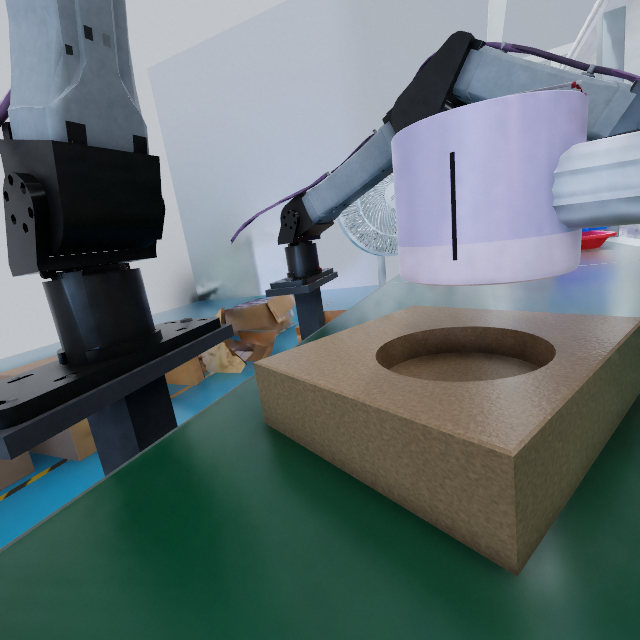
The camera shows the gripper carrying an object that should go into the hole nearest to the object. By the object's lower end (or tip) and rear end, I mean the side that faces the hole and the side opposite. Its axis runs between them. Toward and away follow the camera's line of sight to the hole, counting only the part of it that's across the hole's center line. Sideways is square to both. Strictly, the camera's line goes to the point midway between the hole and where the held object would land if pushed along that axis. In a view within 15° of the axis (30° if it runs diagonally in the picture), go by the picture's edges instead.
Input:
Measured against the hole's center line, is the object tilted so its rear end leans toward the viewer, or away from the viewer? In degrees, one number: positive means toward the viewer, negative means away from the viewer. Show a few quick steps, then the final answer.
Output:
Lower end at (481, 272)
50 mm back along its center line: (479, 137)
If it were straight, that would be at (474, 138)
The difference has a component of 0.4 px toward the viewer
At about 0.58 px/mm, that's 0.4 / 0.58 = 0.7 mm
Its rear end leans asin(0.7 / 50) = 1° that way, so its lower end points away from the viewer
Final answer: 1
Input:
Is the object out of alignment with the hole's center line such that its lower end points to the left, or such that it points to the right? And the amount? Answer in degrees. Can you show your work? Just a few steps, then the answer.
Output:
Lower end at (481, 272)
50 mm back along its center line: (479, 137)
If it were straight, that would be at (474, 138)
The difference has a component of 5.5 px to the right
At about 3.03 px/mm, that's 5.5 / 3.03 = 1.8 mm
Its rear end leans asin(1.8 / 50) = 2° that way, so its lower end points to the left
Final answer: left, 2 deg
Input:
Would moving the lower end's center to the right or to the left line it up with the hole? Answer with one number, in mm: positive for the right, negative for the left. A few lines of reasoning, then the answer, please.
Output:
Lower end at (481, 272), hole at (457, 348)
Gap along the axis ≈ 30.8 mm
Pushed straight in, it lands at (484, 345)
Its miss has a component of 27.4 px to the right
Scale that way ≈ 2.58 px/mm
Offset = 27.4 / 2.58 = 10.6 mm
Final answer: -10.6
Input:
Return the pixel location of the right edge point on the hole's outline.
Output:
(554, 346)
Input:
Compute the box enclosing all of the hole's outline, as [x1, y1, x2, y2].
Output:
[375, 326, 555, 381]
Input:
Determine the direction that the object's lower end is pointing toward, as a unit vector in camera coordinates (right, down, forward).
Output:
[0.12, 0.96, 0.24]
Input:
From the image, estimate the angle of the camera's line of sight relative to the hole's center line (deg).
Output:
71 deg
